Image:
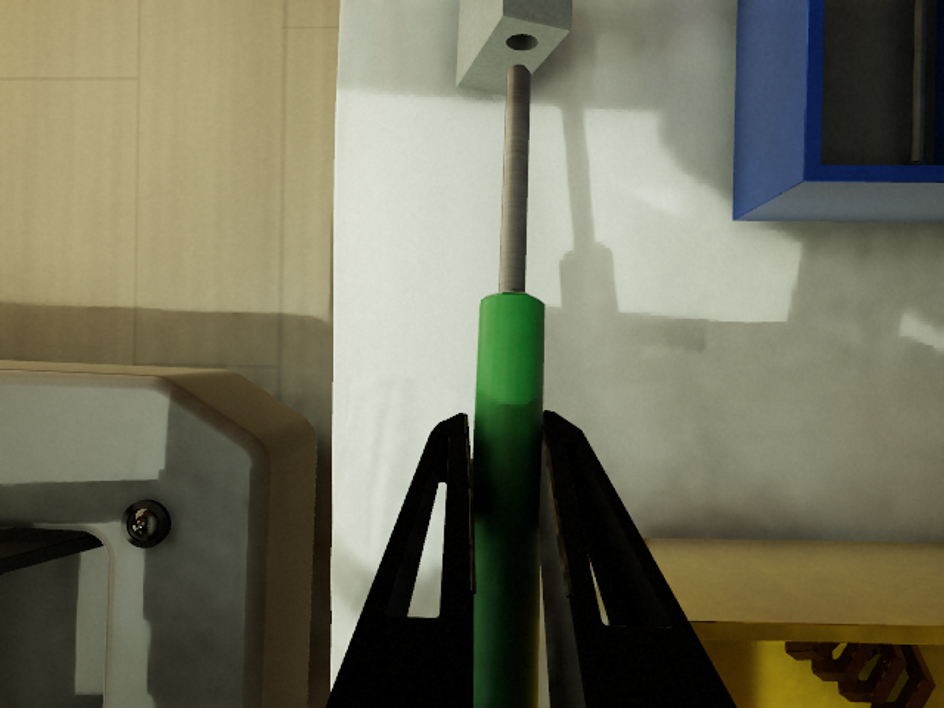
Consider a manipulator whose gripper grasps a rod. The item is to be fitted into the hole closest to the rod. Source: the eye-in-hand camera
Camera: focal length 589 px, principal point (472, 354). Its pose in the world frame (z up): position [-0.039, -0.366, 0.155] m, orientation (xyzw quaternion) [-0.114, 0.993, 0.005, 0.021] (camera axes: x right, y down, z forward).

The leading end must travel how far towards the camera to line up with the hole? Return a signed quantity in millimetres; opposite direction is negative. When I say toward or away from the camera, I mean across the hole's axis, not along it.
-5.5

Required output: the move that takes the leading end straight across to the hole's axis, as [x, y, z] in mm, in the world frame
[-0.5, -0.1, -5.4]

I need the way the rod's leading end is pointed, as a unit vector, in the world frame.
[0.19, -0.95, -0.25]

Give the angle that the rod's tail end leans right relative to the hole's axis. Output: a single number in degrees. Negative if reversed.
0.7

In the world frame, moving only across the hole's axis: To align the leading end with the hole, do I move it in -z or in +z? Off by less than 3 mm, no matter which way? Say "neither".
-z

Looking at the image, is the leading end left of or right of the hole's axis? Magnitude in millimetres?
left, 0.5 mm

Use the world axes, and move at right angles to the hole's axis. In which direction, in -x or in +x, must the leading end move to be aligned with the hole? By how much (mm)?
-x, 0.5 mm

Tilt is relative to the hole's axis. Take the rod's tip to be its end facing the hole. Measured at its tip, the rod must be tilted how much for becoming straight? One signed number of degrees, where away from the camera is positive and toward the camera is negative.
-14.3°
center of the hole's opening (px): (522, 42)
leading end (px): (518, 68)
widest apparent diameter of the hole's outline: 32 px
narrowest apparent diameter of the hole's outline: 17 px
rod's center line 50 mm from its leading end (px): (512, 257)
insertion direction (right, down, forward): [0.05, -1.00, -0.01]
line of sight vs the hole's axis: 62.4 degrees
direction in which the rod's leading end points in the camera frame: [0.05, -0.97, 0.24]
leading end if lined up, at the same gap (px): (520, 79)
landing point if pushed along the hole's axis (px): (520, 31)
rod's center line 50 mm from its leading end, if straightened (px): (509, 272)
